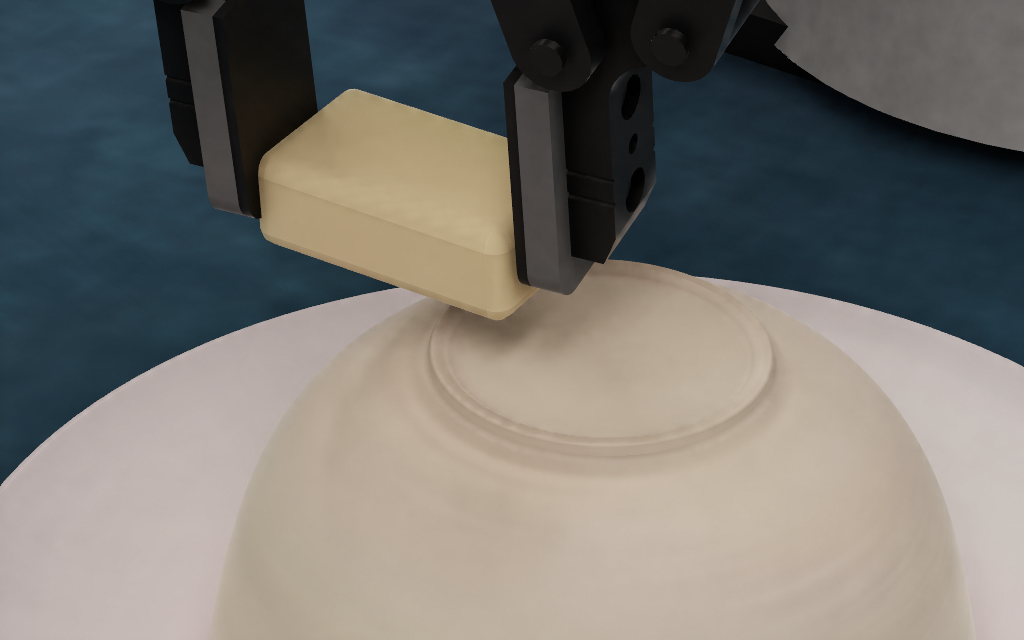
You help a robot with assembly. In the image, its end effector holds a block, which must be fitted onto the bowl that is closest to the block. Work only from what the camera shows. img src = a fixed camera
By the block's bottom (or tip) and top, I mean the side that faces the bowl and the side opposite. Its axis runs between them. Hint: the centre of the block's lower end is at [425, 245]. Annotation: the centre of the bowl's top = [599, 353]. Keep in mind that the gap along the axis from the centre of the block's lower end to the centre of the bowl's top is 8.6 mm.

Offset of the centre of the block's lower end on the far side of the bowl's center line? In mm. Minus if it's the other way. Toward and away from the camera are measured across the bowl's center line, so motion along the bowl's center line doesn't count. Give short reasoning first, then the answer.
Bottom at [425, 245], bowl at [599, 353]
Gap along the axis ≈ 8.6 mm
Pushed straight on, it lands at [425, 296]
Its miss has a component of 54.5 px to the far side
Scale that way ≈ 3.73 px/mm
Offset = 54.5 / 3.73 = 14.6 mm
Answer: +14.6
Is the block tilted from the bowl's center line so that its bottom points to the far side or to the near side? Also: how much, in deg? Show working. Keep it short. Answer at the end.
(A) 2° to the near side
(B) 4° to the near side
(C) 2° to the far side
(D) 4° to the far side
If it were straight, the block would be seen about 59° from end-on
It's seen about 55° from end-on
Its top leans 59 - 55 = 4° to the near side, so its bottom points to the far side
Answer: D
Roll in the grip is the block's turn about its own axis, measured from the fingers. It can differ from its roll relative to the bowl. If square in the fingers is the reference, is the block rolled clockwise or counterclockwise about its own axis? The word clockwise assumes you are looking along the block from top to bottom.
Clockwise
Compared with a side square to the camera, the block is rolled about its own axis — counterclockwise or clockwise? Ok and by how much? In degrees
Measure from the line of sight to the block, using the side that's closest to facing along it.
35° clockwise
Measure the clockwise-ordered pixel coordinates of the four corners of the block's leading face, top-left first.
[257, 244], [349, 164], [594, 246], [506, 332]
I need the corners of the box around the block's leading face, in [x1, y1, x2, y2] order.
[257, 164, 594, 332]
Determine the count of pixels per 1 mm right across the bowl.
7.0
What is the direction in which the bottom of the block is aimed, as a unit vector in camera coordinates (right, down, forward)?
[0.03, 0.81, 0.59]
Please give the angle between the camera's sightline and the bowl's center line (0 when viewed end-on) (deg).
57
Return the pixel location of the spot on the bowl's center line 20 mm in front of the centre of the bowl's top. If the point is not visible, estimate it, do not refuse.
[603, 233]
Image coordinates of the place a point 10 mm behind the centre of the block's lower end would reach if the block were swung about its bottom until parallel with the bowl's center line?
[425, 186]
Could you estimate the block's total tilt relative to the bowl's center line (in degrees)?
4
